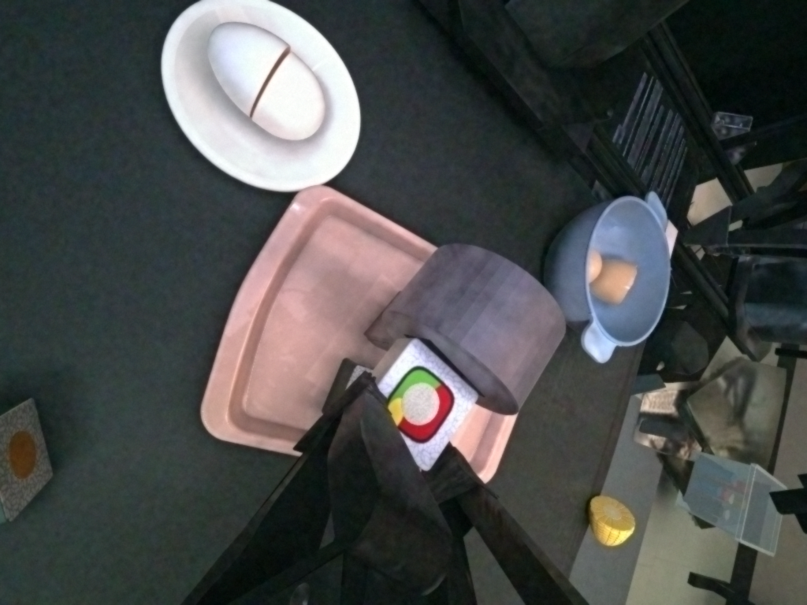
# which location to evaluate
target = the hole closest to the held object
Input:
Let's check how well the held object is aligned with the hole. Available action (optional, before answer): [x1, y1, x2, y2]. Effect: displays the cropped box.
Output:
[360, 320, 500, 460]
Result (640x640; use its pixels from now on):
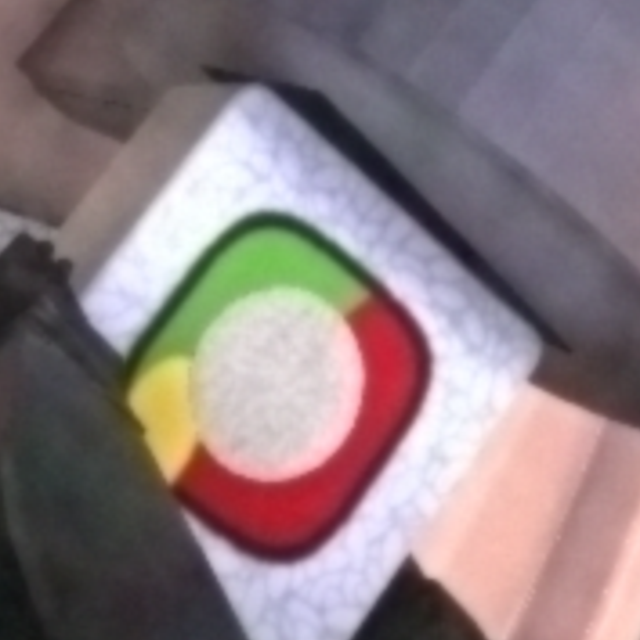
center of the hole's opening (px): (383, 206)
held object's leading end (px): (357, 202)
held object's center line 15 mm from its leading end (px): (262, 331)
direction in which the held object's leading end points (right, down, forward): [0.61, -0.74, 0.29]
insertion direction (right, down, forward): [0.61, -0.74, 0.30]
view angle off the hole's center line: 76°
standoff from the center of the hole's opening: 1.1 mm
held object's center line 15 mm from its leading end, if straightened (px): (262, 331)
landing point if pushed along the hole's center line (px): (364, 192)

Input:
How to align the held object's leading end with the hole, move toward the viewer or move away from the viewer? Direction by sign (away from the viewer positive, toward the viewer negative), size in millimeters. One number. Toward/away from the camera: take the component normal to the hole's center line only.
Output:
-0.1

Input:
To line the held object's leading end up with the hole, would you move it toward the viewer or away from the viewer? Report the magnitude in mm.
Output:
toward, 0.1 mm

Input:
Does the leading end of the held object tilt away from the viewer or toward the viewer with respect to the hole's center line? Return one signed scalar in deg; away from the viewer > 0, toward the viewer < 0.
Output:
-1

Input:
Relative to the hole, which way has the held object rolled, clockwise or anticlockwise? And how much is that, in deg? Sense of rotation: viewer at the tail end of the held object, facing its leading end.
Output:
anticlockwise, 12°

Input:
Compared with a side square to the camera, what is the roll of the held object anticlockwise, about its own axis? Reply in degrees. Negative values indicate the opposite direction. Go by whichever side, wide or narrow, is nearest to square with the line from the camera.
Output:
-21
